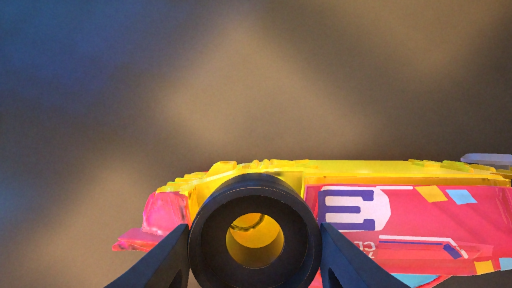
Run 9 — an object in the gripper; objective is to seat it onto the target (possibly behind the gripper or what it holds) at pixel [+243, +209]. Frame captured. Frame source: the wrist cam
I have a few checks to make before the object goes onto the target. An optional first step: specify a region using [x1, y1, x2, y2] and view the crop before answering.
[160, 138, 310, 288]
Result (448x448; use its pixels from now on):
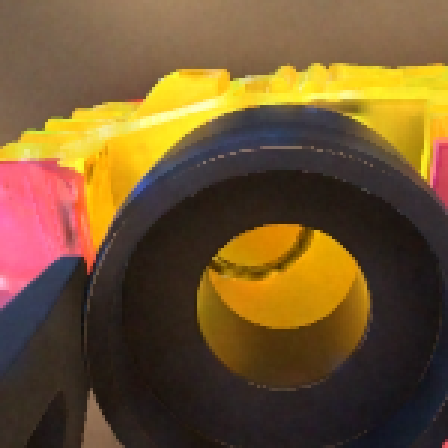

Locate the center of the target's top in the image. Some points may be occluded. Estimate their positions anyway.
[248, 214]

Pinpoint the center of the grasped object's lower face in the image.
[283, 255]

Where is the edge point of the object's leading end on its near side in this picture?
[330, 108]

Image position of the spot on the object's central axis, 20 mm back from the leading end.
[283, 326]

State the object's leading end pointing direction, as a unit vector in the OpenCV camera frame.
[-0.01, -0.15, 0.99]

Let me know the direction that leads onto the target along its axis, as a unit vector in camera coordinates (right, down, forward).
[0.06, -0.03, 1.00]

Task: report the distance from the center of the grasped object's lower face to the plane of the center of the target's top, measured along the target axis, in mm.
4.3 mm

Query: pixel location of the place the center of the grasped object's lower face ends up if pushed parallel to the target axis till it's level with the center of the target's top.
[284, 246]

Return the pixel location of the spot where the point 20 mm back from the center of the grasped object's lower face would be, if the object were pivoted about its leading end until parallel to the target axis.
[272, 306]

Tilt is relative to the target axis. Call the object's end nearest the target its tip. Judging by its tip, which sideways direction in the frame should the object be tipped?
Right

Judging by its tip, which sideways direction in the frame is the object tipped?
Left

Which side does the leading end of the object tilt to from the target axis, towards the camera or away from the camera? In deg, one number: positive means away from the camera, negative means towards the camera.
-6

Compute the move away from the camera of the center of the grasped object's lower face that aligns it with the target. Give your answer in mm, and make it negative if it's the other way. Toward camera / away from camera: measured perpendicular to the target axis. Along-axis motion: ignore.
-2.9

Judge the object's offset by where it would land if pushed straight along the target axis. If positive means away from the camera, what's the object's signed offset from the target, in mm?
+2.9 mm

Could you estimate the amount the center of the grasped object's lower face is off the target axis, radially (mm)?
7.1 mm
